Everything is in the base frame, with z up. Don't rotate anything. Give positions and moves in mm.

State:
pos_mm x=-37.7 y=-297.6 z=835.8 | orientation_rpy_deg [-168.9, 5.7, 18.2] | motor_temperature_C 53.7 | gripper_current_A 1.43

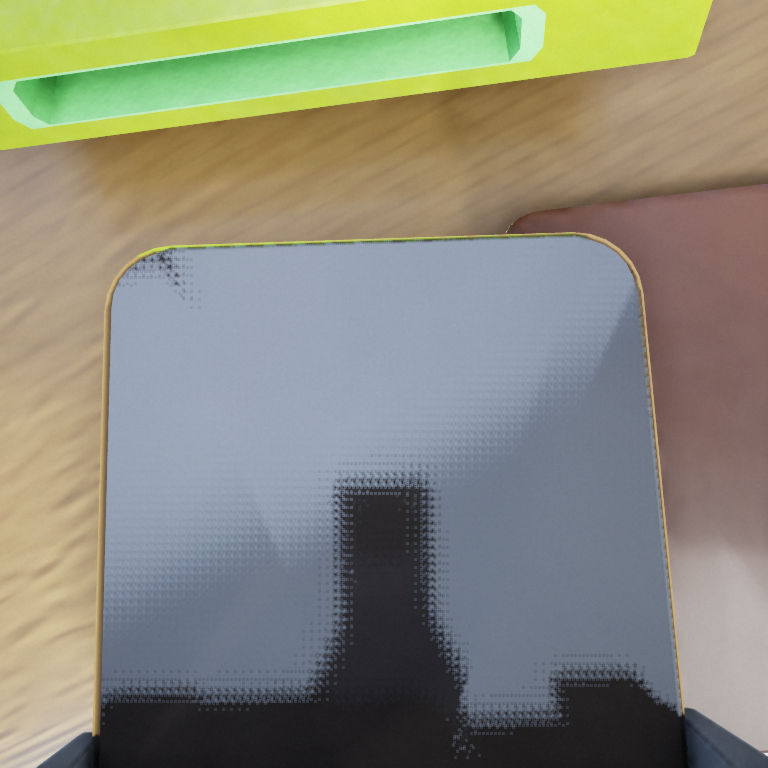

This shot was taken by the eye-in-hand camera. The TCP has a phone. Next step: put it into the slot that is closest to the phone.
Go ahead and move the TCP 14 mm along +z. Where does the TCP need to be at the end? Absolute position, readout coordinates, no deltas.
x=-37.7 y=-297.6 z=849.8
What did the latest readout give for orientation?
[-168.9, 5.7, 18.2]
